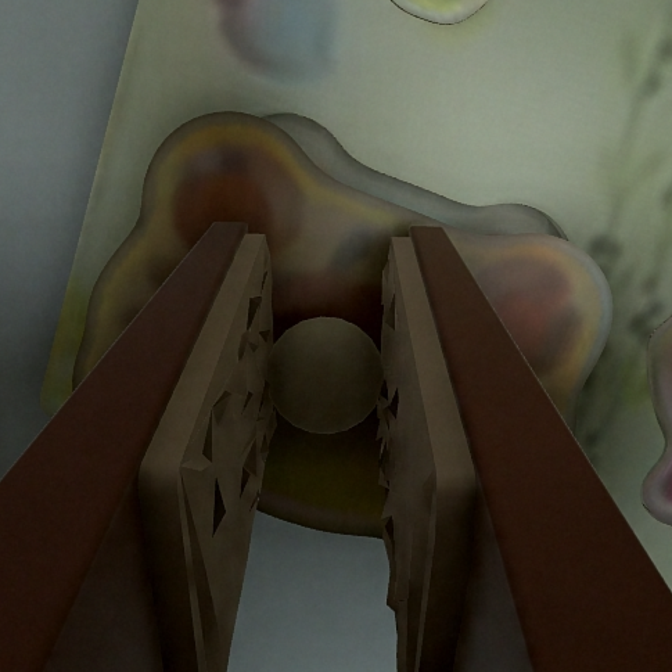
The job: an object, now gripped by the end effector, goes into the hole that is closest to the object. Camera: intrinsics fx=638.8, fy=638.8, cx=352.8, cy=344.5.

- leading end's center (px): (344, 352)
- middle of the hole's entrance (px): (368, 302)
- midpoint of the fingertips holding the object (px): (327, 329)
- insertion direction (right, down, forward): [-0.02, -0.27, 0.96]
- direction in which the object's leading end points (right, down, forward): [-0.02, -0.13, 0.99]
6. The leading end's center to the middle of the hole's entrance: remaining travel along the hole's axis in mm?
Unclear from nearly end-on: roughly 16 to 27 mm. A look from the side would help.
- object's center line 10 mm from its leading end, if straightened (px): (345, 378)
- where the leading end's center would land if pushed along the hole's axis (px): (343, 314)
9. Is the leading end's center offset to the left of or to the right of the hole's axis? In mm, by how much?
4.0 mm left
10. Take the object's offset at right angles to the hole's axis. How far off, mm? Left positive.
4.0 mm
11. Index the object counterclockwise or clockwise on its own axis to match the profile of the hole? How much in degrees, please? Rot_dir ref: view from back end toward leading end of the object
0°
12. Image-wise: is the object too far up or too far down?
Too far down
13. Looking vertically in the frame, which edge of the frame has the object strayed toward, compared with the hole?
The bottom edge
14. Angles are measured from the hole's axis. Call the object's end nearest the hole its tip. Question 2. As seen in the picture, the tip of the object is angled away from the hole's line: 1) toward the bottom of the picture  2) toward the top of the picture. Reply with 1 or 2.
1
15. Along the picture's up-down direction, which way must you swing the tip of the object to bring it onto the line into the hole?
Upward
